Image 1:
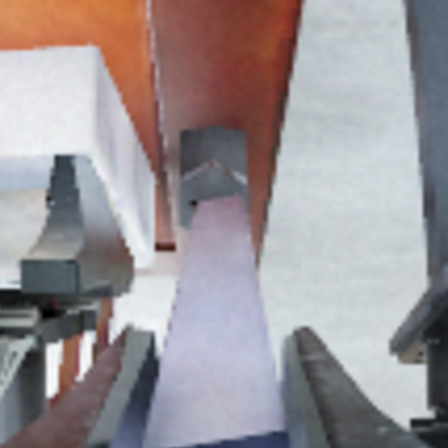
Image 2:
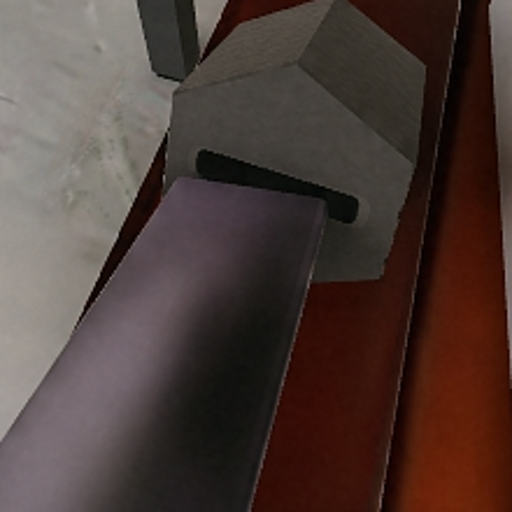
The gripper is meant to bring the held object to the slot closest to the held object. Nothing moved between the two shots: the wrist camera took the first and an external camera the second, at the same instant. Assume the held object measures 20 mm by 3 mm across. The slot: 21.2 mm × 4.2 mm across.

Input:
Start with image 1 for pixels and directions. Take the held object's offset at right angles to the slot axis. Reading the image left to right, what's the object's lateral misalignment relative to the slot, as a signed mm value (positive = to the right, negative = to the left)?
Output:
+2.6 mm

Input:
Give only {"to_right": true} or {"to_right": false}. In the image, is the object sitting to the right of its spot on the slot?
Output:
{"to_right": true}

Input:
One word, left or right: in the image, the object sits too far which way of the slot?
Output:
right

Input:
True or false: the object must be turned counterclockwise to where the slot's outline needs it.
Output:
False

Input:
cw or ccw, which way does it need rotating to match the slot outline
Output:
cw

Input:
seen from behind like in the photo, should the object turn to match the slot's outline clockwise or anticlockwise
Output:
clockwise

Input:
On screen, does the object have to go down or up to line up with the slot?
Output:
Down

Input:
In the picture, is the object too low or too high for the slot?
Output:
It's too high in the picture.

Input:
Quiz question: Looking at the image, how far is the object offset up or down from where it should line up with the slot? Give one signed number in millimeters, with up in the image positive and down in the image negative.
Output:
+1.9 mm
